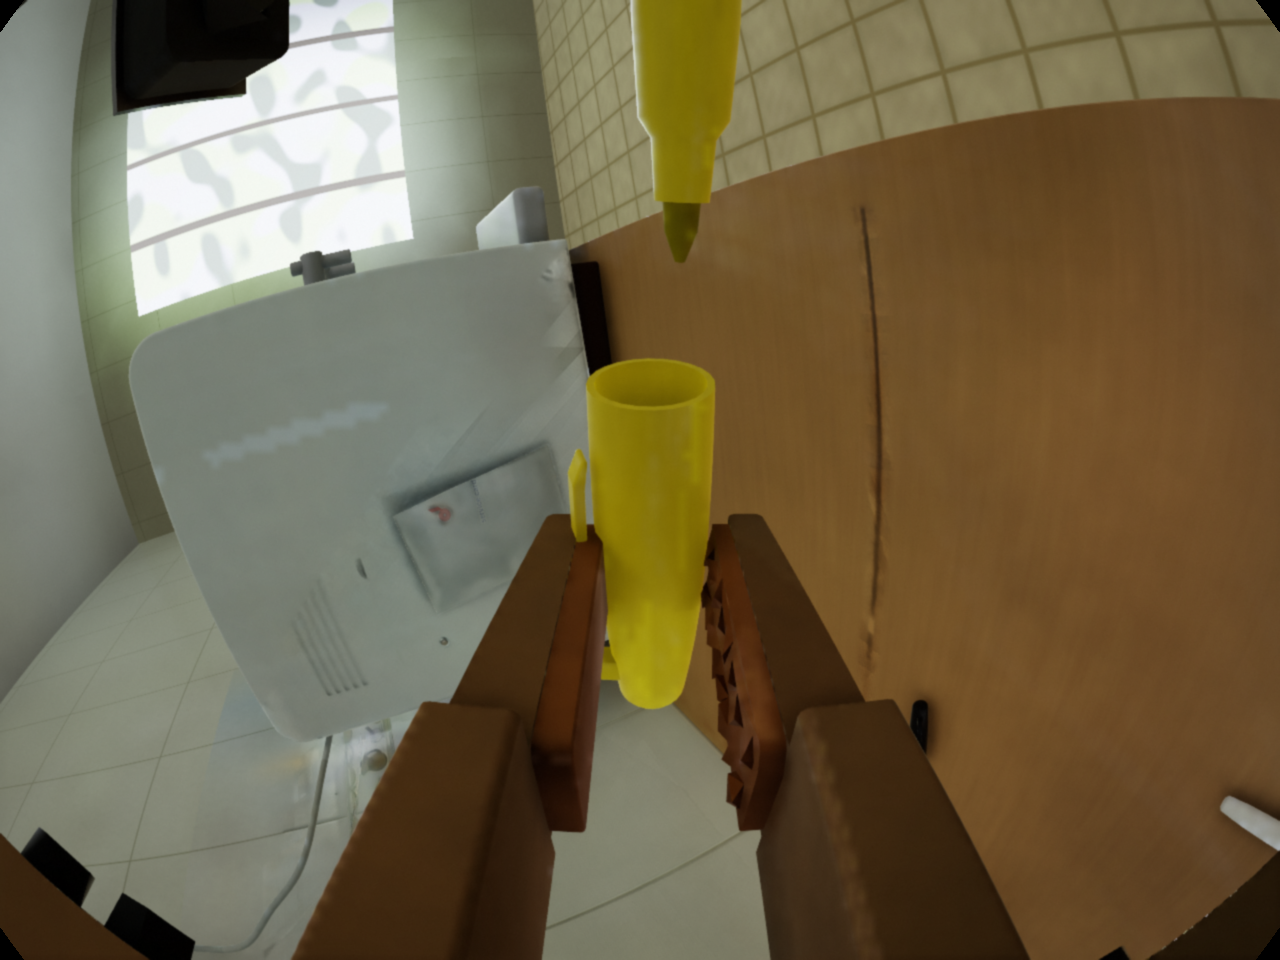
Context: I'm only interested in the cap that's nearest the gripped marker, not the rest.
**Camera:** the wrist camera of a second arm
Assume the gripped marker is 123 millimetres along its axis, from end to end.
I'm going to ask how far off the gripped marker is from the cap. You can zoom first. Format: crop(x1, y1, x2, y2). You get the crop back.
crop(480, 10, 960, 490)
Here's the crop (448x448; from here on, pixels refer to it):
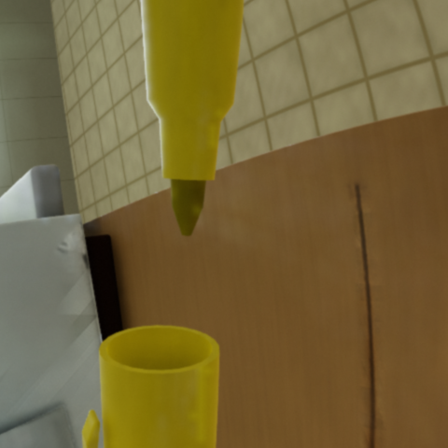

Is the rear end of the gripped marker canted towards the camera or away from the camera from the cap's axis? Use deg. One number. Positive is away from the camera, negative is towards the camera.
0

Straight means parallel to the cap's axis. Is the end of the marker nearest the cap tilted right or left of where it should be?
left

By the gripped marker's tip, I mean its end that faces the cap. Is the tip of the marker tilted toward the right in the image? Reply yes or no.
no

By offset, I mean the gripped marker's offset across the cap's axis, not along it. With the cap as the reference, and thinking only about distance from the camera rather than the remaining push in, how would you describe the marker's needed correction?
Closer to the camera

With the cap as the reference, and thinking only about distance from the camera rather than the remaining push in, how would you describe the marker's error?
Further from the camera than the target

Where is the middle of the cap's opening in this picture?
(159, 346)

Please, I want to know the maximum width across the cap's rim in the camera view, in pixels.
106 px

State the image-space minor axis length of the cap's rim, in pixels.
42 px

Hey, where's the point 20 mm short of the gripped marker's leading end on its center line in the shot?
(191, 45)

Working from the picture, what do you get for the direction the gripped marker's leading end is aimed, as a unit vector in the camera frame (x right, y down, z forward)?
[-0.01, 0.83, 0.55]

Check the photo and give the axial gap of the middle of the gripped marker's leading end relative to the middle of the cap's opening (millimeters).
12.1 mm

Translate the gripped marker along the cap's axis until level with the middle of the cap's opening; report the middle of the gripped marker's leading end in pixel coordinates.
(185, 341)

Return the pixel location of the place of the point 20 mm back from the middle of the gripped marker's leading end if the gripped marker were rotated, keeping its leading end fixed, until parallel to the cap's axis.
(186, 44)
